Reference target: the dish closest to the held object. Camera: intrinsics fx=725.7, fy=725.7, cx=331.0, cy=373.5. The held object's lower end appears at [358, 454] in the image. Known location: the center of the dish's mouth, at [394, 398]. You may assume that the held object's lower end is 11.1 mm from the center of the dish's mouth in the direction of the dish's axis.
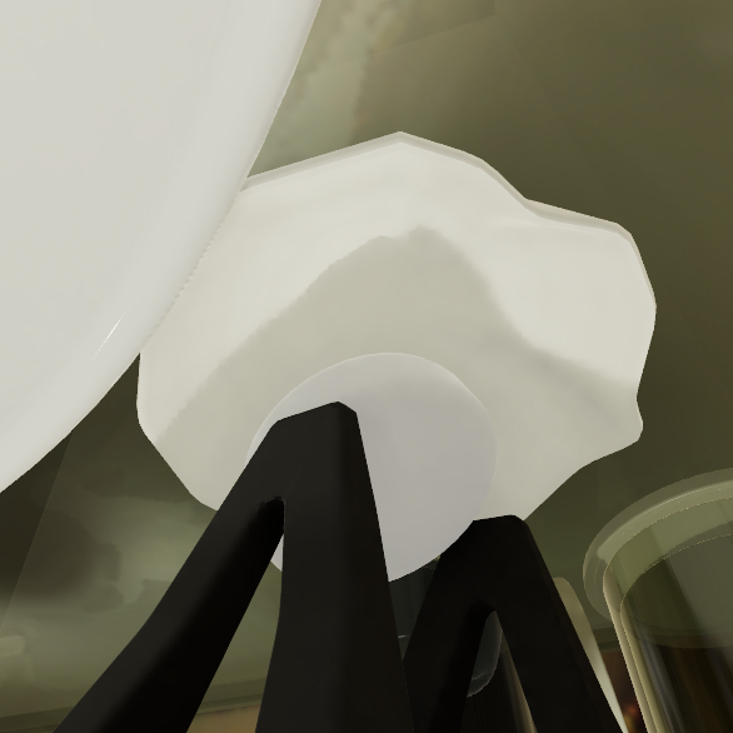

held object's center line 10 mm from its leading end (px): [381, 489]
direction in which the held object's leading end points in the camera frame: [-0.34, -0.50, 0.80]
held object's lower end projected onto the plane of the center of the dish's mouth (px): [356, 411]

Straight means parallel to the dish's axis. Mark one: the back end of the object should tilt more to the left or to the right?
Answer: left

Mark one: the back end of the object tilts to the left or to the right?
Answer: right

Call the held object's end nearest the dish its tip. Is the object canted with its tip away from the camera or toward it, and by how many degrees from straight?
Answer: Tip away from the camera, 7°

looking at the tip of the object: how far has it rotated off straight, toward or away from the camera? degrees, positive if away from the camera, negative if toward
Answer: +7°

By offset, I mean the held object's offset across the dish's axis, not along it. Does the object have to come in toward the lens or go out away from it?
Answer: in

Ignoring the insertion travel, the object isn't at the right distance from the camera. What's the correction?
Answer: Bring it closer to the camera.
